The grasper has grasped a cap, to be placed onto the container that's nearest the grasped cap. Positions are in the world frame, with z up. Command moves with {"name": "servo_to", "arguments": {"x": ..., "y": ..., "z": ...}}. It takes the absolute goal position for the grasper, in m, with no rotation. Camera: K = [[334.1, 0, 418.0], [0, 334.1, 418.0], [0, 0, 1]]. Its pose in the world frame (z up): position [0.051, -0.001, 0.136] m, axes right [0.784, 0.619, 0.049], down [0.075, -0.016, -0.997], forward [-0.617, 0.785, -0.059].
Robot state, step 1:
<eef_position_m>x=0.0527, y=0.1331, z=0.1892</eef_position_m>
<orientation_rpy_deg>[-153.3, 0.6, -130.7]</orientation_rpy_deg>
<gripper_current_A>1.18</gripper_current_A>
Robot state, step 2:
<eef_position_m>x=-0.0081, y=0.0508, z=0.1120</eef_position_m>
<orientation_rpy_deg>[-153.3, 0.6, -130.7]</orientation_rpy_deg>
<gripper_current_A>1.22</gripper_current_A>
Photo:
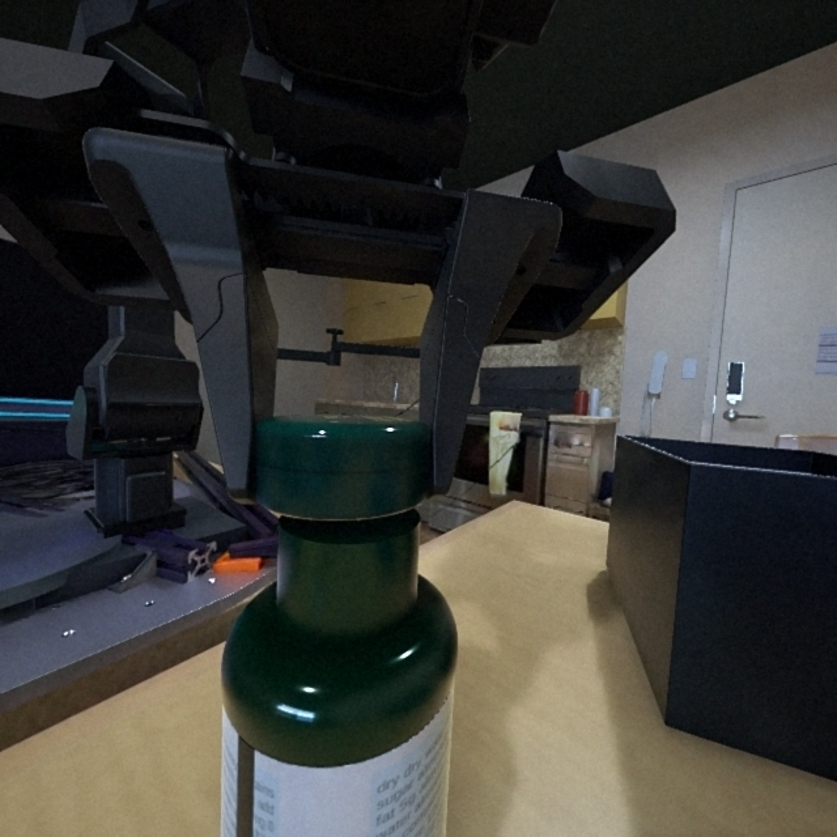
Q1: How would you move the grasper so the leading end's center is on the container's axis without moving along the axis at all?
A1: {"name": "servo_to", "arguments": {"x": -0.0023, "y": 0.0480, "z": 0.1120}}
